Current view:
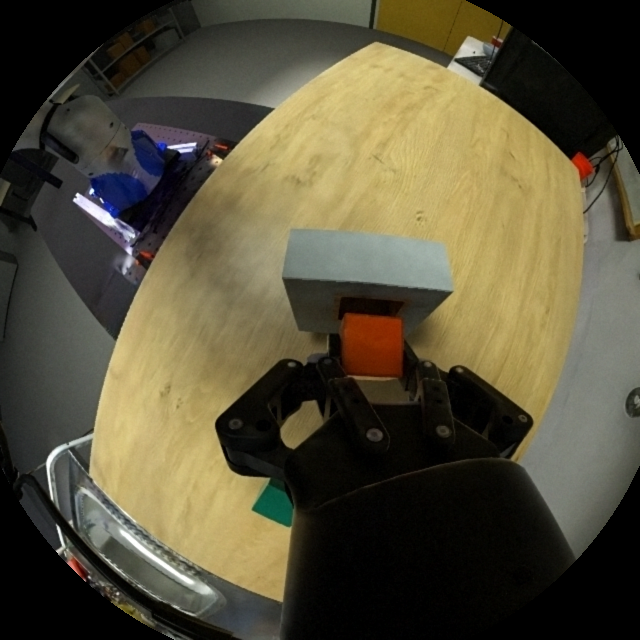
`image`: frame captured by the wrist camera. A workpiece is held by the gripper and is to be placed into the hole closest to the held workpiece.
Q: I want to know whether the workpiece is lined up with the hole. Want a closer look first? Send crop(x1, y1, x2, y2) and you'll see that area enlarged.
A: crop(300, 280, 430, 410)
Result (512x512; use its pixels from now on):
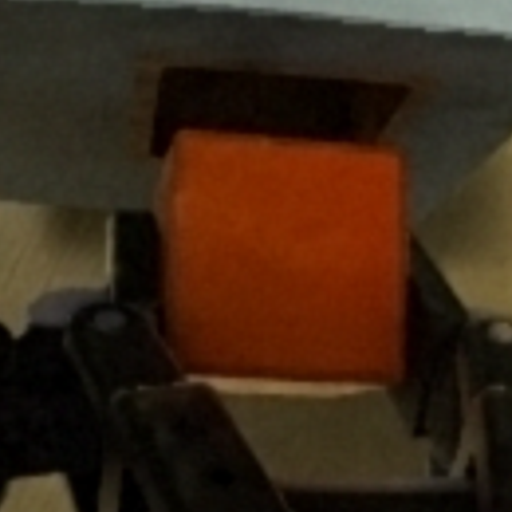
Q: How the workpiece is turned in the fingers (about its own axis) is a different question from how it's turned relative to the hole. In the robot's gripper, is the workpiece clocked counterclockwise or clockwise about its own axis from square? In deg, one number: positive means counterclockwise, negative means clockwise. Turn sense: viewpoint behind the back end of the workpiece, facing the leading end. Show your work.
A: Across its leading end, its midline runs from (163, 158) to (373, 176)
Square in the fingers, that would run from (163, 158) to (373, 176)
So it's rolled about 0°
Answer: 0
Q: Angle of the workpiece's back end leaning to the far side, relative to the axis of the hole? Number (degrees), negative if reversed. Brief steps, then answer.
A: If it were straight, the workpiece would be seen about 70° from end-on
It's seen about 74° from end-on
Its back end leans 74 - 70 = 4° to the far side, so its leading end points to the near side
Answer: 4
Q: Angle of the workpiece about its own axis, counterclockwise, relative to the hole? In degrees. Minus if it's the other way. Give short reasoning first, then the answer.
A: Across its leading end, its midline runs from (163, 158) to (373, 176)
Matched to the hole, that would run from (163, 159) to (374, 175)
So it's rolled about 2° clockwise
Answer: -2
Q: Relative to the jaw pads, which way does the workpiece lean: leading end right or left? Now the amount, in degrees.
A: 1° right
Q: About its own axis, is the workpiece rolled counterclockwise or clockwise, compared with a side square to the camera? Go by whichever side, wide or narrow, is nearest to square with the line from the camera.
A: Clockwise
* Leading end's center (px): (270, 167)
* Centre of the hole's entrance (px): (269, 124)
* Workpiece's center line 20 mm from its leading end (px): (266, 277)
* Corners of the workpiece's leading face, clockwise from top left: (176, 123), (409, 145), (343, 202), (153, 185)
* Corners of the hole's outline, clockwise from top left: (161, 65), (416, 85), (352, 171), (147, 157)
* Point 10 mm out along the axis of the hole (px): (269, 176)
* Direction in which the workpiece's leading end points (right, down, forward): [0.09, -0.96, 0.28]
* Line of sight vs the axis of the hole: 68°
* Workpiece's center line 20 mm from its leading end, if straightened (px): (269, 275)
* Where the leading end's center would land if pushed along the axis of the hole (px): (270, 124)
